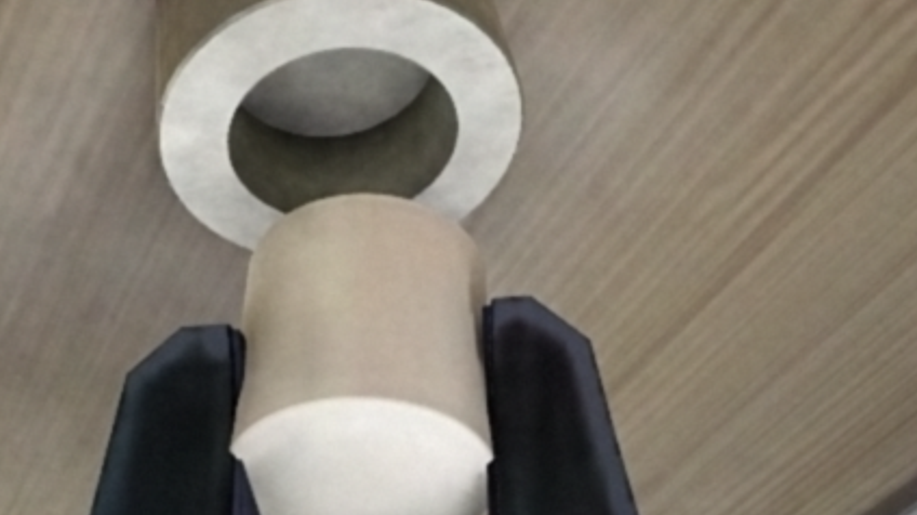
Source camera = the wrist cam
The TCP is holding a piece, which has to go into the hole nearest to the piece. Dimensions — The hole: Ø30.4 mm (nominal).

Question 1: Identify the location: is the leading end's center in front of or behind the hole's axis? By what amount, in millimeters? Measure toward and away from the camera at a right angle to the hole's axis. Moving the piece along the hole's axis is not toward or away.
behind, 5 mm
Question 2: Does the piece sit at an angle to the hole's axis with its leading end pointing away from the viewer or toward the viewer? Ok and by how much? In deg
away, 3°
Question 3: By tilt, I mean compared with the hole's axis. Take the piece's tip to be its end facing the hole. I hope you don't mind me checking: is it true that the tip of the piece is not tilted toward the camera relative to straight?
Yes
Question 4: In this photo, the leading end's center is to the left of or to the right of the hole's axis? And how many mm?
0 mm
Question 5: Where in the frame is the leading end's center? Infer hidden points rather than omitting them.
(367, 279)
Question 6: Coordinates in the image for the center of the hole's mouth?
(344, 140)
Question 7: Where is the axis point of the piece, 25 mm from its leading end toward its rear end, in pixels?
(362, 447)
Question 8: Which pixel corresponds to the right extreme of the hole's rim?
(458, 122)
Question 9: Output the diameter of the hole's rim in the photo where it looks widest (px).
232 px
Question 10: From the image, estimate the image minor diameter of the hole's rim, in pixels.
172 px
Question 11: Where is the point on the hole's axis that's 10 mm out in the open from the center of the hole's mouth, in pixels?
(352, 193)
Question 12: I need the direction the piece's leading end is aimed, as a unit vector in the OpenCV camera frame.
[0.00, -0.70, 0.71]
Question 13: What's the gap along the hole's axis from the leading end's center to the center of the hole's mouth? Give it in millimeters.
20 mm
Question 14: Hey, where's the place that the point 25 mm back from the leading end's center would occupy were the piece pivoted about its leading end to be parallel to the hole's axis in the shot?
(395, 451)
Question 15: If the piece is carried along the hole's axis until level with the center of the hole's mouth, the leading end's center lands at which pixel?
(349, 166)
